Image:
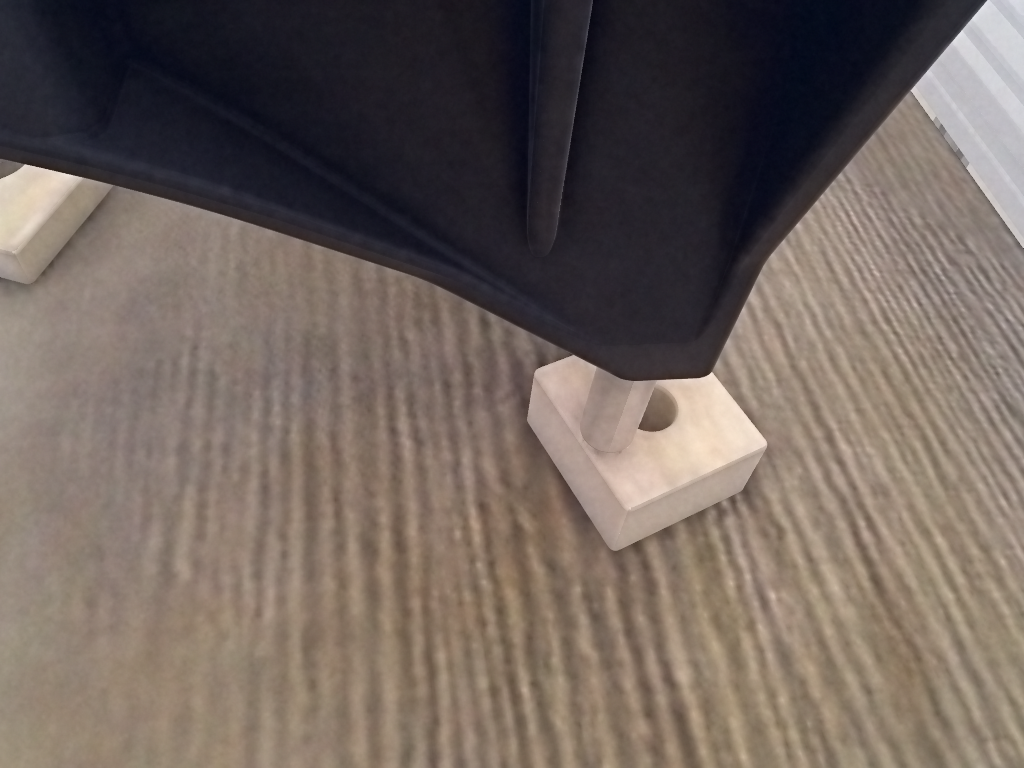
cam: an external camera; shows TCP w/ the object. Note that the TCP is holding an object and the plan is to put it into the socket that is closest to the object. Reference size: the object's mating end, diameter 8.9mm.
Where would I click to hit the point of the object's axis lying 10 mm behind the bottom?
[618, 395]
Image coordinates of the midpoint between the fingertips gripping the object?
[656, 345]
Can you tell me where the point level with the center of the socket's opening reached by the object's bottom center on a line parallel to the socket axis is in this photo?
[603, 441]
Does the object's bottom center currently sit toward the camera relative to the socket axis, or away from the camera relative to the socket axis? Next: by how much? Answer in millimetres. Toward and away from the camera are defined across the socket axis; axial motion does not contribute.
toward, 9.8 mm
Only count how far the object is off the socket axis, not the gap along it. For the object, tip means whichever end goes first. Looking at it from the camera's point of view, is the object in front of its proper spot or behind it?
front
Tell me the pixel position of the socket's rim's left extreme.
[620, 396]
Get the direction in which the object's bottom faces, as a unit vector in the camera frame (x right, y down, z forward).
[-0.09, 0.57, 0.82]
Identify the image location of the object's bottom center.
[606, 430]
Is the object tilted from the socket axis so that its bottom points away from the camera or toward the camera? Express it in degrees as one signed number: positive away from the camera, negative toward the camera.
1.4
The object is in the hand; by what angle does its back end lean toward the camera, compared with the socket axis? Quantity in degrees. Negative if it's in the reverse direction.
1.4
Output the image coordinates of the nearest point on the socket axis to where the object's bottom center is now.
[652, 394]
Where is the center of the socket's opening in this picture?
[648, 405]
